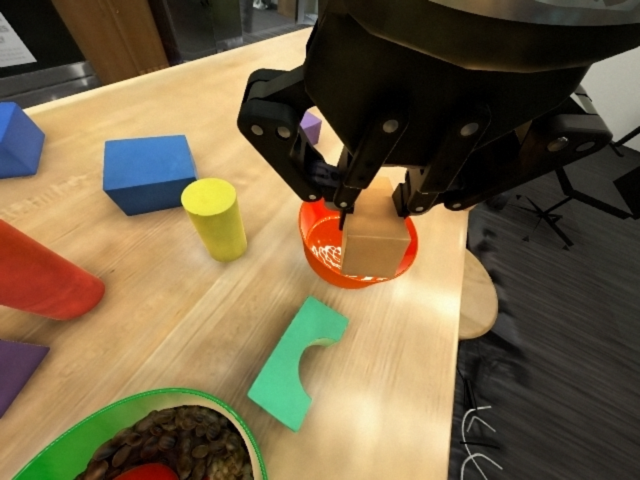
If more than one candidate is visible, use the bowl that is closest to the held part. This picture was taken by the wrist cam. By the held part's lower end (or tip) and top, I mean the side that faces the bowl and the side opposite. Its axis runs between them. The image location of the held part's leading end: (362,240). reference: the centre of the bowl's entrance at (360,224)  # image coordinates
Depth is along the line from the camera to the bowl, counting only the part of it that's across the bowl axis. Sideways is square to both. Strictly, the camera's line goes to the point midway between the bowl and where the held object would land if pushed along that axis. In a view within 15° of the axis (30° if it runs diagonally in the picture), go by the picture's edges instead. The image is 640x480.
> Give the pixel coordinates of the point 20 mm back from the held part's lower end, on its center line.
(366,221)
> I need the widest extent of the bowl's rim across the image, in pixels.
122
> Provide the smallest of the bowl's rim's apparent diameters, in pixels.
90
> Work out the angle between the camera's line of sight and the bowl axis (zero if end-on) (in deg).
42.9
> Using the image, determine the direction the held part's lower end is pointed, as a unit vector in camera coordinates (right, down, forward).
[-0.03, 0.71, 0.70]
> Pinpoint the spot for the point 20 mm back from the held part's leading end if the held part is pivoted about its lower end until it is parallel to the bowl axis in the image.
(371,226)
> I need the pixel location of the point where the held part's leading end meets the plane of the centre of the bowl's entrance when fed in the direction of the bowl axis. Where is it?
(357,248)
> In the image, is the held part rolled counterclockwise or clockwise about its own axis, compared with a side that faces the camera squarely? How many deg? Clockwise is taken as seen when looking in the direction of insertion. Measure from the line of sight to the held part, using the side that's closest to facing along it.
14.1° counterclockwise
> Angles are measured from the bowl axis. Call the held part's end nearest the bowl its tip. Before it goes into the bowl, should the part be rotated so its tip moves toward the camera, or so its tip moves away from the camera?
It should be rotated so its tip moves away from the camera.
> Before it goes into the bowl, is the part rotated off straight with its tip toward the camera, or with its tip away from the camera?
It's rotated with its tip toward the camera.
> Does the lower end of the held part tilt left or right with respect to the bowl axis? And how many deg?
13.2° right
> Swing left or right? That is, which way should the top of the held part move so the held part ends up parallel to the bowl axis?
Right
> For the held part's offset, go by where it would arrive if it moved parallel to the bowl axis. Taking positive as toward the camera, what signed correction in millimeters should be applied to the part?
-27 mm
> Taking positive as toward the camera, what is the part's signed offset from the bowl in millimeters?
+27 mm
